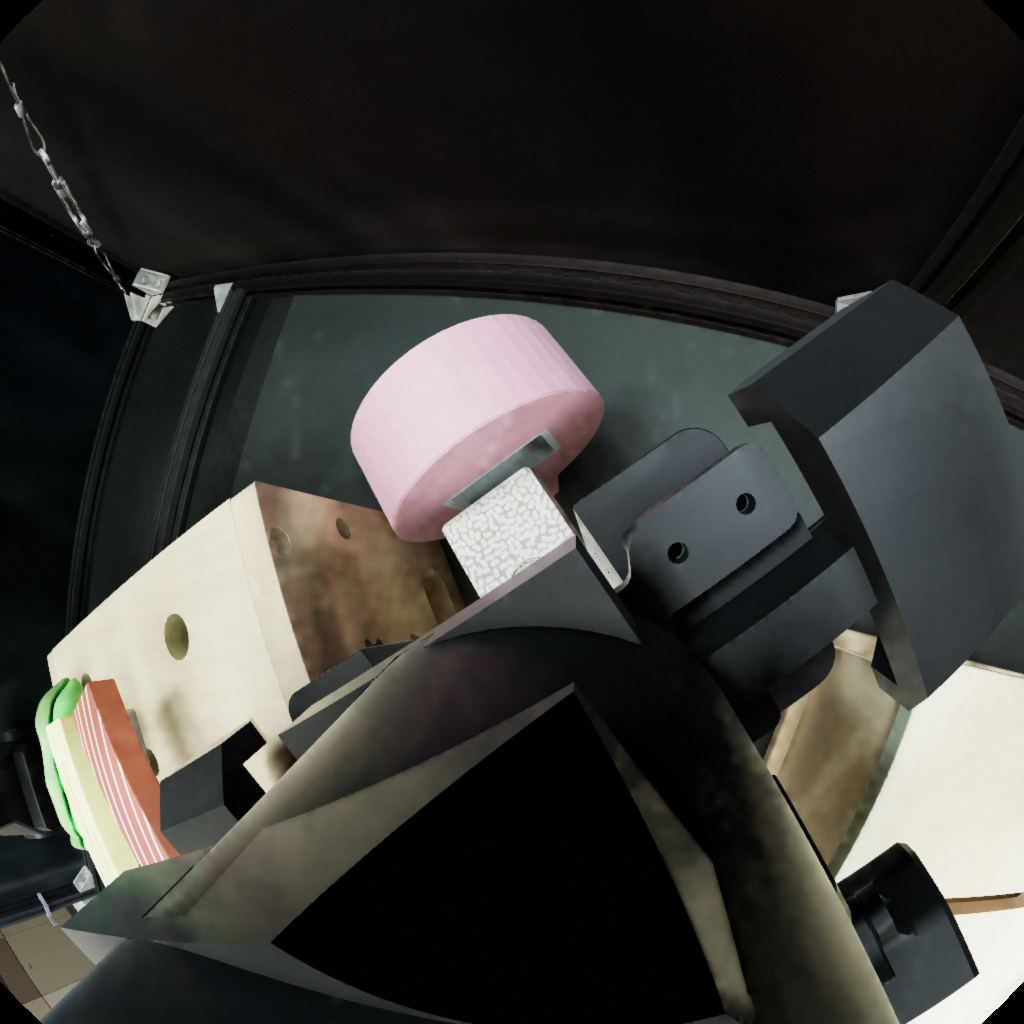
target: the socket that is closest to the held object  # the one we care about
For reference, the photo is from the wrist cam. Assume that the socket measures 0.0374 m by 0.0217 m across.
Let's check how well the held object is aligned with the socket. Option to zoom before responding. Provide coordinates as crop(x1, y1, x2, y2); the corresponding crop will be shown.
crop(390, 420, 650, 680)
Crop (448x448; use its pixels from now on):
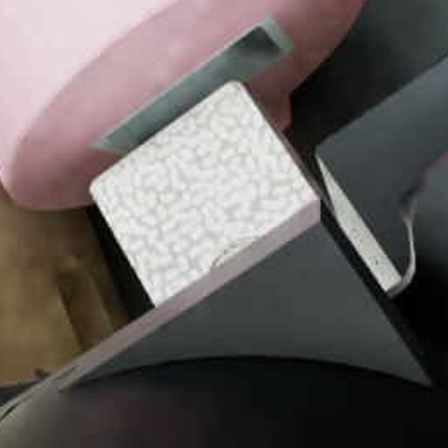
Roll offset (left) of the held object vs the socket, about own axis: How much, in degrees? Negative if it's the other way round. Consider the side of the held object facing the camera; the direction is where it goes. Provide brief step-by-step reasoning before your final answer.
Across its leading end, its midline runs from [108, 192] to [250, 91]
Matched to the socket, that would run from [109, 193] to [250, 90]
So it's rolled about 1° right
Answer: -1
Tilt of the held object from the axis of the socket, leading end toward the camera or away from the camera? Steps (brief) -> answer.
Leading end at [178, 142]
20 mm back along its center line: [228, 223]
If it were straight, that would be at [230, 224]
The difference has a component of 1.8 px toward the camera
At about 0.95 px/mm, that's 1.8 / 0.95 = 1.9 mm
Its tail end leans asin(1.9 / 20) = 5° that way, so its leading end points away from the camera
Answer: Away
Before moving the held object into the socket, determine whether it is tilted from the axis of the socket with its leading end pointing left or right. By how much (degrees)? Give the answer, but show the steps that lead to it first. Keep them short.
Leading end at [178, 142]
20 mm back along its center line: [228, 223]
If it were straight, that would be at [230, 224]
The difference has a component of 1.1 px left
At about 5.09 px/mm, that's 1.1 / 5.09 = 0.2 mm
Its tail end leans asin(0.2 / 20) = 1° that way, so its leading end points right
Answer: Right, 1 deg
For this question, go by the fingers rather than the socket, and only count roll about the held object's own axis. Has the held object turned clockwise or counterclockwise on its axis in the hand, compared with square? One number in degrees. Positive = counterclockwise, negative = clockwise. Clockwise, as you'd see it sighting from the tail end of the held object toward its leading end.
-1
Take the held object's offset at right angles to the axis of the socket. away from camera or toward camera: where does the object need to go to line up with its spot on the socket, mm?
toward camera, 3.6 mm
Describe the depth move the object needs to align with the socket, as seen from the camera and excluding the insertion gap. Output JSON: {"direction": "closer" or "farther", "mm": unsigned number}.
{"direction": "closer", "mm": 3.6}
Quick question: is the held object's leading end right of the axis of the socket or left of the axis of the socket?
Left
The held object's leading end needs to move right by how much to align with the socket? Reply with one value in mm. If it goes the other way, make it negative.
8.7
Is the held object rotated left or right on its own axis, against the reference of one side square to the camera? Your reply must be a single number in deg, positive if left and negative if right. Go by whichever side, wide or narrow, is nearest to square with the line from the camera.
10
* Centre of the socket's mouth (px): [197, 93]
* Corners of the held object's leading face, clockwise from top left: [86, 183], [236, 75], [263, 105], [128, 201]
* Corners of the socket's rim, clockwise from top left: [103, 138], [260, 24], [283, 53], [143, 153]
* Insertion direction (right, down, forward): [-0.52, -0.81, 0.26]
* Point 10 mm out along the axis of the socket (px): [223, 133]
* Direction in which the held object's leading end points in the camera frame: [-0.50, -0.79, 0.35]
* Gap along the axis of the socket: 5.4 mm
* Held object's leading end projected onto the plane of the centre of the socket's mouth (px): [164, 121]
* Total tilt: 6 deg
